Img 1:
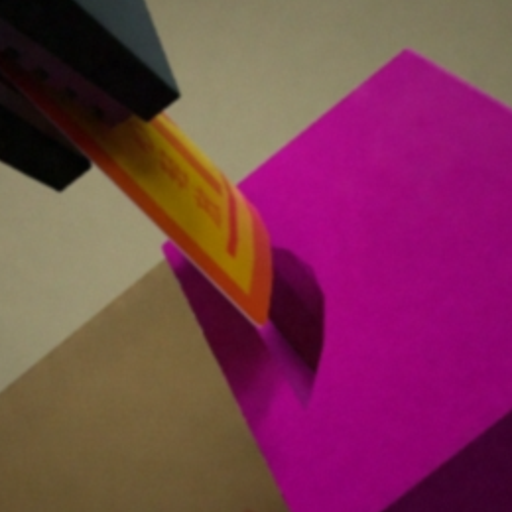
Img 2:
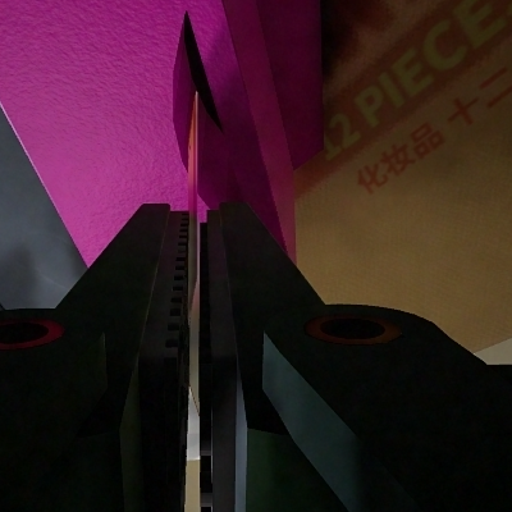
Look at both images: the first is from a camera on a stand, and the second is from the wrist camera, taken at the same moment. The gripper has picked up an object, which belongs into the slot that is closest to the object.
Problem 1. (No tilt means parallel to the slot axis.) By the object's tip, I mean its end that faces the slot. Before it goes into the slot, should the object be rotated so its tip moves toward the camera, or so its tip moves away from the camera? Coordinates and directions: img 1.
It should be rotated so its tip moves toward the camera.
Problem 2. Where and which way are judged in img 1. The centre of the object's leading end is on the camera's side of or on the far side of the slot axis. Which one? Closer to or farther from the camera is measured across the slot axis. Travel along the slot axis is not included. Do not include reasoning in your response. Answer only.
far side
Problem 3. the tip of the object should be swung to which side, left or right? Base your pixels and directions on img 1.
left
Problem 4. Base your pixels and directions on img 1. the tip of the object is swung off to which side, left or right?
right
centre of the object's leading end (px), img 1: [234, 230]
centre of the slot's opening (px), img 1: [281, 292]
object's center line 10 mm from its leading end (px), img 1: [181, 175]
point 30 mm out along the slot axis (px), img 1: [123, 102]
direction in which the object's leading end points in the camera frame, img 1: [0.66, 0.66, 0.36]
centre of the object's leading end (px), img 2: [216, 215]
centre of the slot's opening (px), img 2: [204, 155]
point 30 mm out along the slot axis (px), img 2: [196, 259]
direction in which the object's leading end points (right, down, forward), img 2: [0.01, -0.77, 0.63]
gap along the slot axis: 0.61 cm
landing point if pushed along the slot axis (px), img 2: [217, 196]
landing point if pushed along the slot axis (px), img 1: [264, 265]
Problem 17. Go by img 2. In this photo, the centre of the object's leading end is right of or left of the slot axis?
right
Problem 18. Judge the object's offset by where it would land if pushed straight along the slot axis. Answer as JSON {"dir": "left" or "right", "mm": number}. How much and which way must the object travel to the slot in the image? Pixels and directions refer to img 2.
{"dir": "left", "mm": 3.1}
